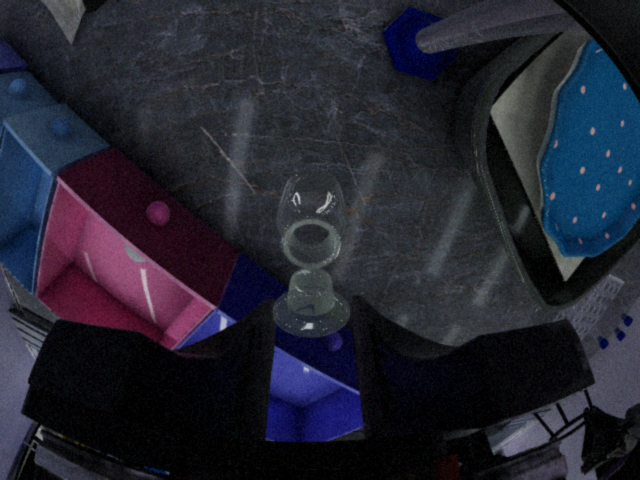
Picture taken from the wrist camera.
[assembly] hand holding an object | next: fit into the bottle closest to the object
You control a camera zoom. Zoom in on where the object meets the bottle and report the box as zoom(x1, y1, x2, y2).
zoom(240, 220, 400, 380)
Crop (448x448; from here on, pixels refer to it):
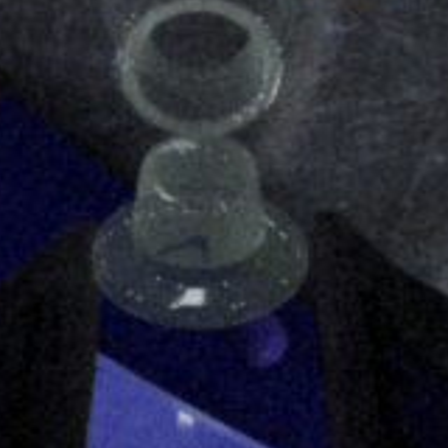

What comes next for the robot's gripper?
Swing the object's rear end 9° toward the camera, pivoting on its leading end. Move the object 0.0155 m toward the camera. Then slide it straight in.

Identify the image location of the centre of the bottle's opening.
(199, 69)

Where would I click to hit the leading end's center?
(198, 173)

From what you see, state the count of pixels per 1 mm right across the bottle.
5.1

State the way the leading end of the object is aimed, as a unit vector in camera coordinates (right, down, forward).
[-0.03, -0.62, 0.78]

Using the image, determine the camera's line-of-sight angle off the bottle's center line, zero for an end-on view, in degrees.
30

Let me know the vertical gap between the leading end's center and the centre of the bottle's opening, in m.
0.0133

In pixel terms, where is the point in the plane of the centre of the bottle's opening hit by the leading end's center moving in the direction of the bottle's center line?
(199, 134)
